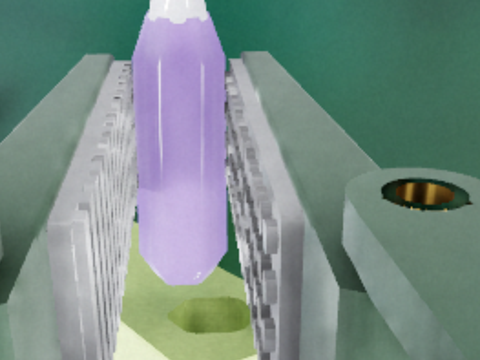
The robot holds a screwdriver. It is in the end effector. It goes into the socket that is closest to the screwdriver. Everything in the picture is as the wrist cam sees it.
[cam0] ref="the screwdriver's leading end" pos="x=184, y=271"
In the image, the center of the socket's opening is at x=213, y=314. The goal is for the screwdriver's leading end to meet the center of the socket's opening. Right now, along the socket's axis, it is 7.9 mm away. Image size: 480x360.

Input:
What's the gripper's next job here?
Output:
Tilt the screwdriver's tail end 9° farther from the camera, pivoting on its leading end. Shift the screwdriver 5.4 mm right and 2.2 mm closer to the camera. Then guide it straight in.
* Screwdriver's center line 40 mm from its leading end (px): x=179, y=62
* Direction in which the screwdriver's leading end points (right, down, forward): [-0.02, 0.90, 0.44]
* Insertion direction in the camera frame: [0.00, 0.96, 0.29]
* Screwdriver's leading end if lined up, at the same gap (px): x=212, y=275
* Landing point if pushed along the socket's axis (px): x=185, y=310
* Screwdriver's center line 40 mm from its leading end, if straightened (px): x=177, y=56
